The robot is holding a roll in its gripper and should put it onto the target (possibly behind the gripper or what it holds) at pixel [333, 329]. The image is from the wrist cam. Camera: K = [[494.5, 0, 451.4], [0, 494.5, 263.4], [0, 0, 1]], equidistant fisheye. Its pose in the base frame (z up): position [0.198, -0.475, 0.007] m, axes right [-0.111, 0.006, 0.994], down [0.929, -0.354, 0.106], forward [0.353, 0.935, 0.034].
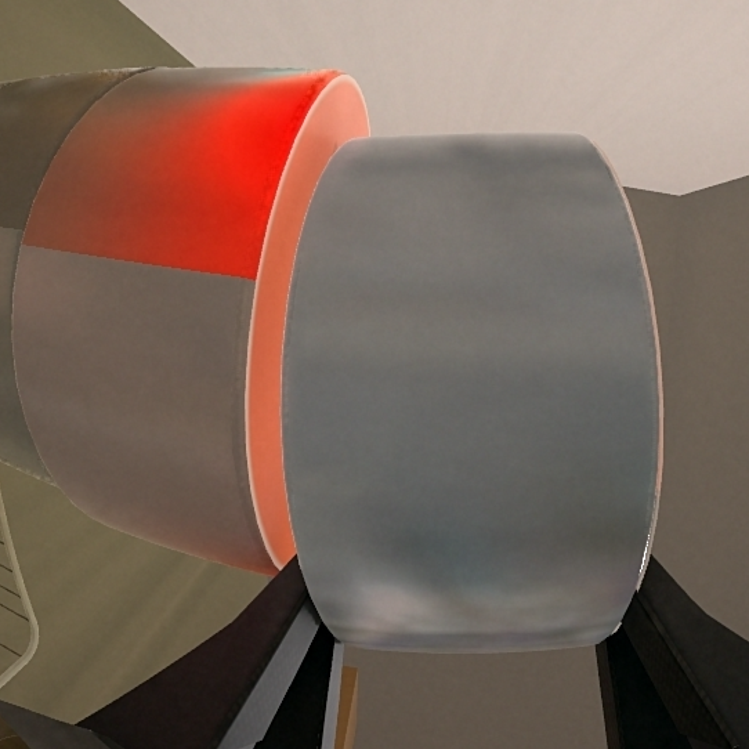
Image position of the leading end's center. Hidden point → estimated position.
x=371, y=393
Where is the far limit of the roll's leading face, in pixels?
x=404, y=385
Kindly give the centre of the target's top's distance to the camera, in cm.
13.1 cm
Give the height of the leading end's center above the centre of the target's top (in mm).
11.8 mm
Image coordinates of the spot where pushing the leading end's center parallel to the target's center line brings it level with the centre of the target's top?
x=326, y=387
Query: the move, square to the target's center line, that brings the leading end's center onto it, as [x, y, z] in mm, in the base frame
[-13.1, 8.1, 0.0]
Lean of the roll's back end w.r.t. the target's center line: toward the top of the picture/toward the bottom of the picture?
Up
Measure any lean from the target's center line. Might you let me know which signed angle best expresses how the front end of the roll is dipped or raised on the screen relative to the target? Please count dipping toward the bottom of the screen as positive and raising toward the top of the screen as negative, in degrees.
+6°
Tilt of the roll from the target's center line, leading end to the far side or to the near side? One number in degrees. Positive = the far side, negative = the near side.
6
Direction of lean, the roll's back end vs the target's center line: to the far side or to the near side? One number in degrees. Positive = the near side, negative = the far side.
6
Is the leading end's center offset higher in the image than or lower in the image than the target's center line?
Lower
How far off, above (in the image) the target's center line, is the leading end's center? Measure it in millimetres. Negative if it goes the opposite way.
-15.4
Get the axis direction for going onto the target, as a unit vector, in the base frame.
[0.00, 0.00, -1.00]
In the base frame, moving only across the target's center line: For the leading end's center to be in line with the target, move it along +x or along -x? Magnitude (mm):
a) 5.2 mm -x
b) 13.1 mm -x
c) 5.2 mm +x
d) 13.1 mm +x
b
